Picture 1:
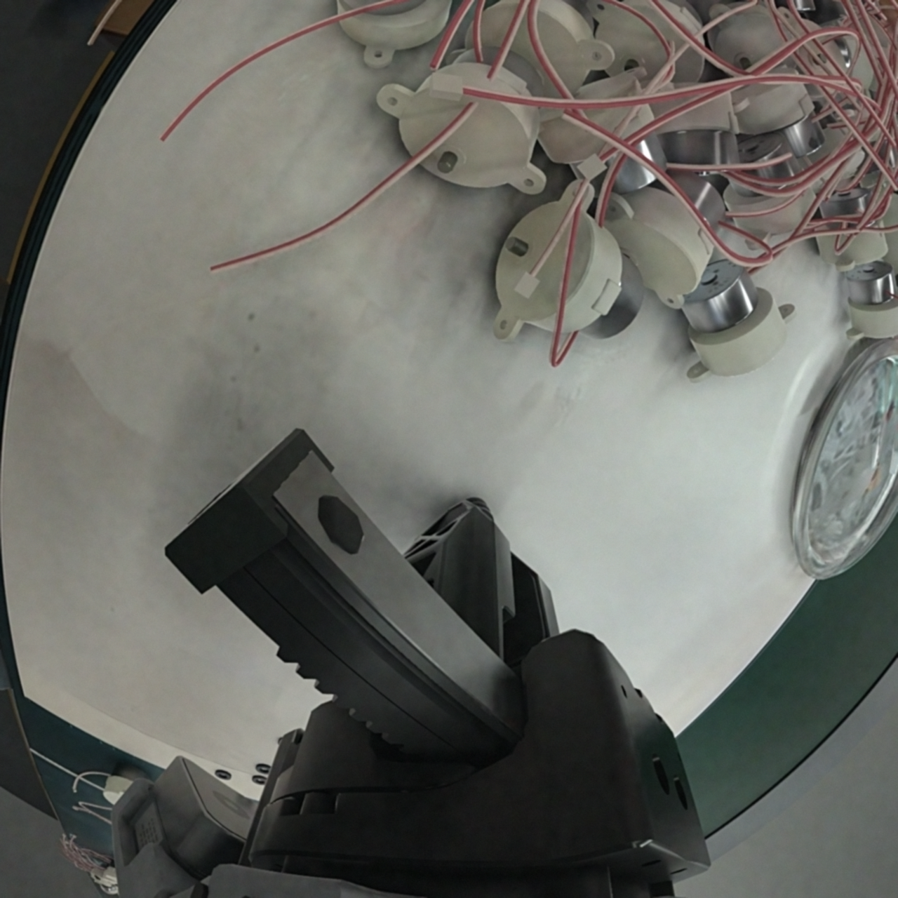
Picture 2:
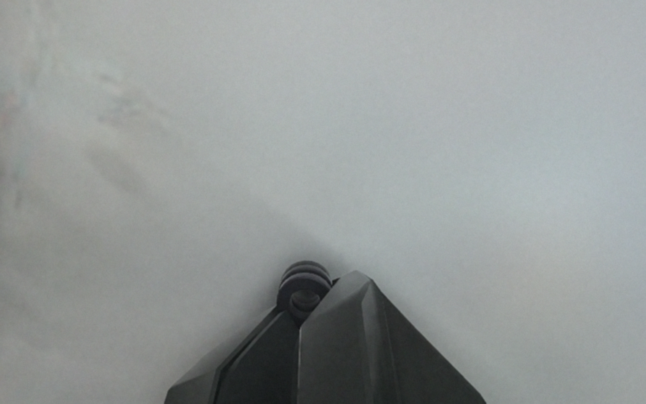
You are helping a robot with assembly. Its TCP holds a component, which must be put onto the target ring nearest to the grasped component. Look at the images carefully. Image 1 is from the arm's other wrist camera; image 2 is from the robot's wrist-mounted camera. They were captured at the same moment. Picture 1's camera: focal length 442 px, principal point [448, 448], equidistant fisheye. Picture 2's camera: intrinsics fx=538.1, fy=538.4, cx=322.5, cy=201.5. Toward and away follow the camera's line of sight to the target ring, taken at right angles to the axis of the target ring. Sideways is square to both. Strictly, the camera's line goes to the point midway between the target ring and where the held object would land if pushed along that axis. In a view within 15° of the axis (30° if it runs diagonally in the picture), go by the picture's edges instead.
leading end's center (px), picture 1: [477, 520]
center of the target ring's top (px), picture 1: [476, 517]
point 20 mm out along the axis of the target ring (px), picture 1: [491, 554]
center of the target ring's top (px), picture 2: [306, 294]
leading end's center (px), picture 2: [306, 298]
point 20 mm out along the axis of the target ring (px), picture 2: [301, 350]
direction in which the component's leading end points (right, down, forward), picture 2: [0.07, -0.24, 0.97]
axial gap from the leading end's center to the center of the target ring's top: 0.2 cm
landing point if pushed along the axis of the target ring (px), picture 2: [306, 294]
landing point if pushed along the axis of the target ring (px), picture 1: [476, 518]
